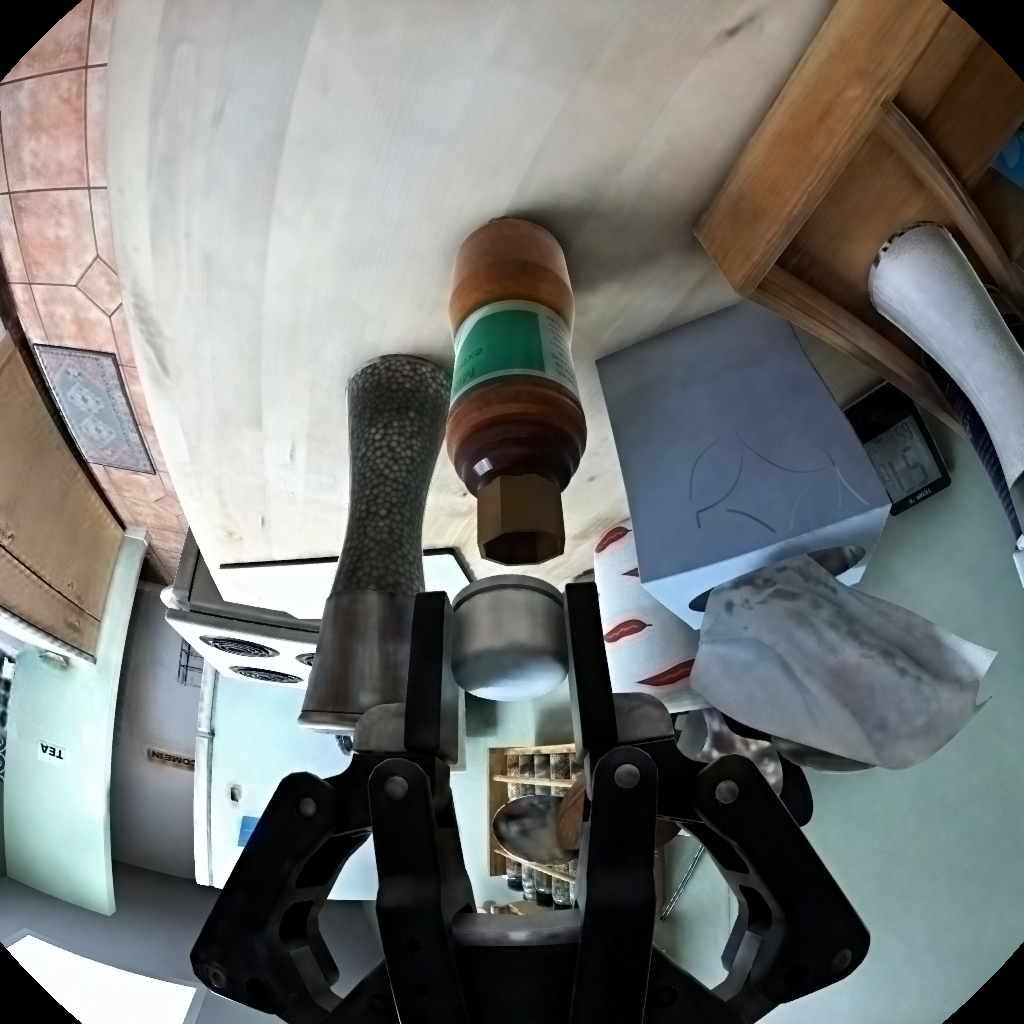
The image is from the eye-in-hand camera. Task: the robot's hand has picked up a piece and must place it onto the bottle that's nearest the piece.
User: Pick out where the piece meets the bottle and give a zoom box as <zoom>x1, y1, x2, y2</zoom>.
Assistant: <zoom>390, 480, 640, 730</zoom>
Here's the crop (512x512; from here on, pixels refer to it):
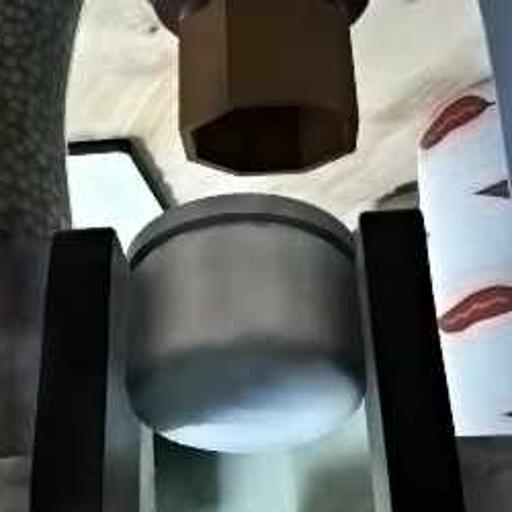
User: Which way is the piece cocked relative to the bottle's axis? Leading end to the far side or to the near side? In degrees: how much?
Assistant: Far side, 20°
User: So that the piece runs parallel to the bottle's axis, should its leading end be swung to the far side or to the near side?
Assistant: Near side
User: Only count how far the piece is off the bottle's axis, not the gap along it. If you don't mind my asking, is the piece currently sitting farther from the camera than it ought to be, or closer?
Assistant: farther
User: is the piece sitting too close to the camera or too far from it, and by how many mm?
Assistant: too far from the camera, 2 mm
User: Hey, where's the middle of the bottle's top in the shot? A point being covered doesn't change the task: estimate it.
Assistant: (270, 141)
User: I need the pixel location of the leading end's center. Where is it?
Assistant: (243, 269)
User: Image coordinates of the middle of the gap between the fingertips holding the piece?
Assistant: (238, 255)
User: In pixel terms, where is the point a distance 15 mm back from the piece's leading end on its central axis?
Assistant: (246, 372)
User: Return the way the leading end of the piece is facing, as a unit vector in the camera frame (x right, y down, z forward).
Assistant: [-0.03, -0.65, 0.76]
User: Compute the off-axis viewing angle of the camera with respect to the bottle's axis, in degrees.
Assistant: 65°
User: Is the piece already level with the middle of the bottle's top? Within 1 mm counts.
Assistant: No
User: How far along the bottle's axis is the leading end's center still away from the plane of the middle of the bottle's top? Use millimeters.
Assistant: 17 mm
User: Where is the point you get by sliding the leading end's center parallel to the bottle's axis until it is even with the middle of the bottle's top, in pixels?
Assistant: (238, 148)
